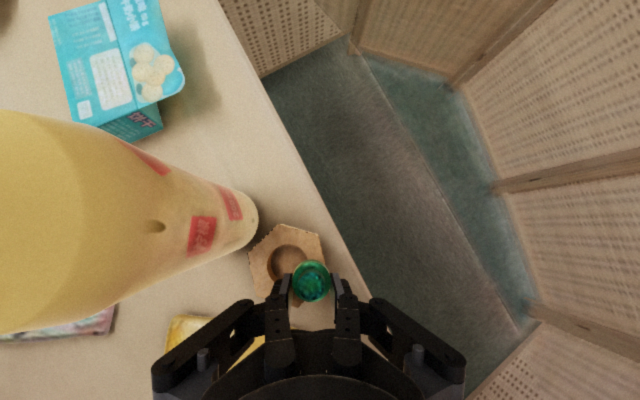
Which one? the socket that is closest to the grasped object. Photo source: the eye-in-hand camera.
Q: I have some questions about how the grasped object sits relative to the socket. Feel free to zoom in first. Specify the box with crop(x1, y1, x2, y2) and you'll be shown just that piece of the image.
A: crop(250, 230, 400, 380)
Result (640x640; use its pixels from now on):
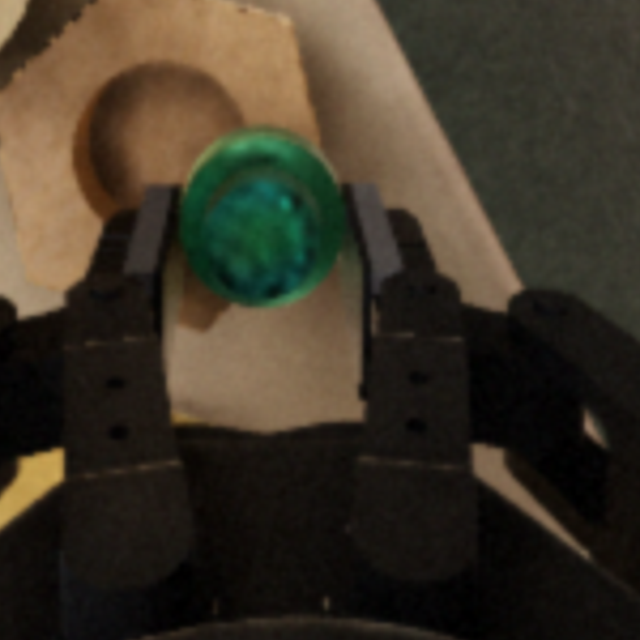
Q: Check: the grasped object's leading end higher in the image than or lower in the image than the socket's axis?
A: lower
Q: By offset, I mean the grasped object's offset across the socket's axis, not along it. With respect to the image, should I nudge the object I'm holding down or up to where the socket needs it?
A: up
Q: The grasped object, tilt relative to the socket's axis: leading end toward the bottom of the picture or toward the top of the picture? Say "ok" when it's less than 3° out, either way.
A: ok
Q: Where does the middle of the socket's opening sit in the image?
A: [161, 150]
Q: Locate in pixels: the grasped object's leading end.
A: [262, 203]
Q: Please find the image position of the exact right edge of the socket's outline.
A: [249, 150]
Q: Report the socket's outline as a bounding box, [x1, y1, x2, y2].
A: [72, 61, 249, 242]
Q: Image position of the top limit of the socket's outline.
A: [162, 61]
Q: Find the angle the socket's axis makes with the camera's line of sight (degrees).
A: 11
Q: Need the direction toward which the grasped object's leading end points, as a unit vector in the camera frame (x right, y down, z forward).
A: [-0.03, 0.11, 0.99]
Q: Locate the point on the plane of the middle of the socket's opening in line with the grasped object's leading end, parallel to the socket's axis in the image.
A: [262, 200]
